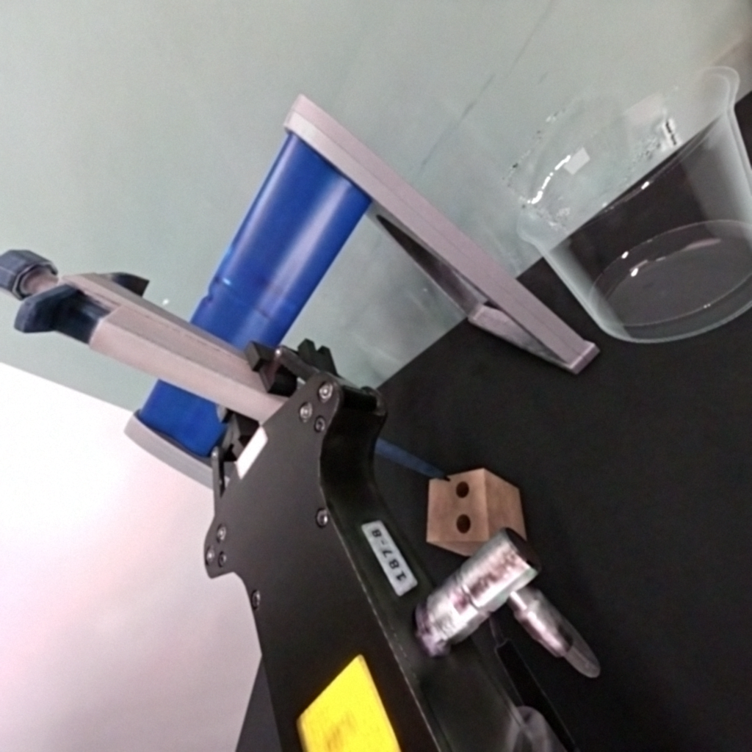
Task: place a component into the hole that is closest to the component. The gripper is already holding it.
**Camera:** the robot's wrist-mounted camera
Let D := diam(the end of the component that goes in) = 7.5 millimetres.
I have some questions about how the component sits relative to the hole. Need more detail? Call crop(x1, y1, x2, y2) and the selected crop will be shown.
crop(420, 430, 520, 530)
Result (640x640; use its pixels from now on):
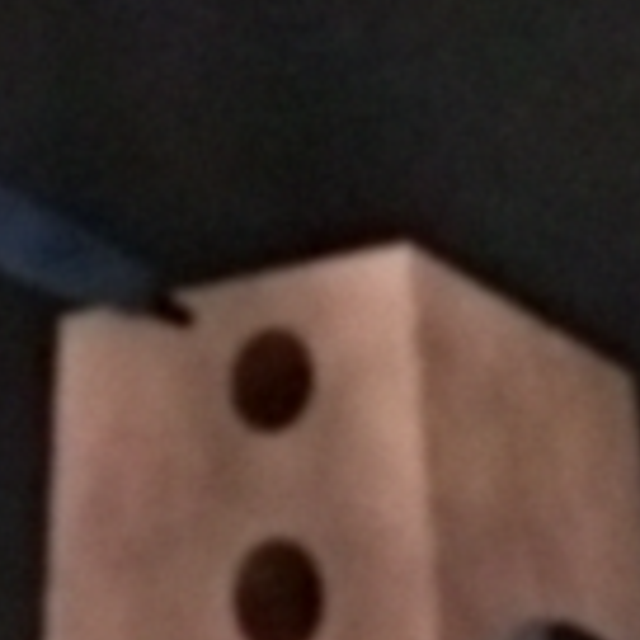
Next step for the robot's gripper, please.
Shift the component 0.0017 m down in the image and 0.0040 m toward the camera. Then slide it straight in.
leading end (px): [187, 319]
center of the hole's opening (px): [271, 379]
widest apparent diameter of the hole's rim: 109 px
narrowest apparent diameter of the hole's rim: 85 px
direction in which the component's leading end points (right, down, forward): [0.78, 0.48, 0.40]
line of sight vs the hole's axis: 41.4°
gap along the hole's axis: 0.0114 m
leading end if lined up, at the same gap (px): [205, 346]
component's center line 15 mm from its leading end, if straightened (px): [98, 273]
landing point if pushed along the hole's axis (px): [251, 352]
